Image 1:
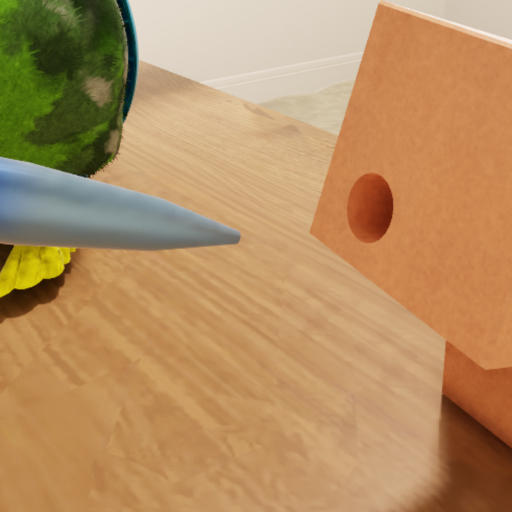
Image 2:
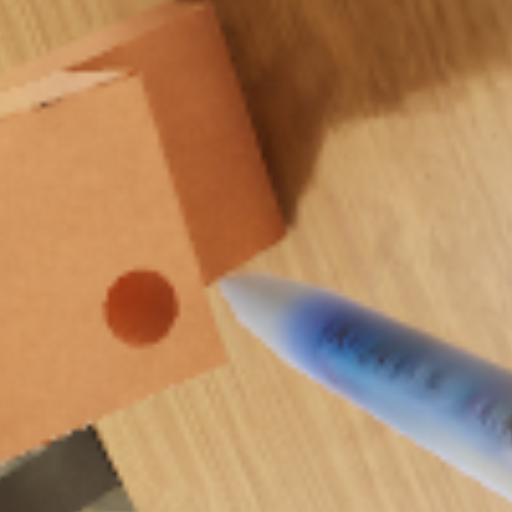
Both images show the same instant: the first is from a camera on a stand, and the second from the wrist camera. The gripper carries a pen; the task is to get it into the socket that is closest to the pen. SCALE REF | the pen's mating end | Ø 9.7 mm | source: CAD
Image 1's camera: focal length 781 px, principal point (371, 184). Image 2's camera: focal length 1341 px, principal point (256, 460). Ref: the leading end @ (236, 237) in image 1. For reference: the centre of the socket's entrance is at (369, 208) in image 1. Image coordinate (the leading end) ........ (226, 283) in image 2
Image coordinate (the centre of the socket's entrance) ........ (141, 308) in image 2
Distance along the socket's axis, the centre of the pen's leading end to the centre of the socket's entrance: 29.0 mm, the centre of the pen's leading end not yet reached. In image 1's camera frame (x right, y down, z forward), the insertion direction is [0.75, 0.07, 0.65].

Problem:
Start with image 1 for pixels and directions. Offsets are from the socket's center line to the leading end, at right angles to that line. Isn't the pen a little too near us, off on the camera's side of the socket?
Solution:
Yes

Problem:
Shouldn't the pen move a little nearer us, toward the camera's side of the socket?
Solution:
No

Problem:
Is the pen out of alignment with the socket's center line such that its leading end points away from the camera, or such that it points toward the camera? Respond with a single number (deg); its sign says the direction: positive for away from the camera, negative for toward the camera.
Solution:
2

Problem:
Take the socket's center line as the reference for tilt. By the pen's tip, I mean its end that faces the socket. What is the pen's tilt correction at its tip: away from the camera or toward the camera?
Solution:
The tip needs 2° toward the camera.

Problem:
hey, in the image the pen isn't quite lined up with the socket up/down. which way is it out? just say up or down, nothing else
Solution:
down

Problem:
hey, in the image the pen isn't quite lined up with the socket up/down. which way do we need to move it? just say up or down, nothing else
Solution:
up
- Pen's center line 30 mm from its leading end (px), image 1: (22, 204)
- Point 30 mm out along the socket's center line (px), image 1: (215, 196)
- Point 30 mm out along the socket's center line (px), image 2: (220, 338)
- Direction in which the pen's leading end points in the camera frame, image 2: [-0.34, -0.29, 0.89]
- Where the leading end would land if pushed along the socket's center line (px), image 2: (148, 259)
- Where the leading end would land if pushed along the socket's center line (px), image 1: (386, 242)
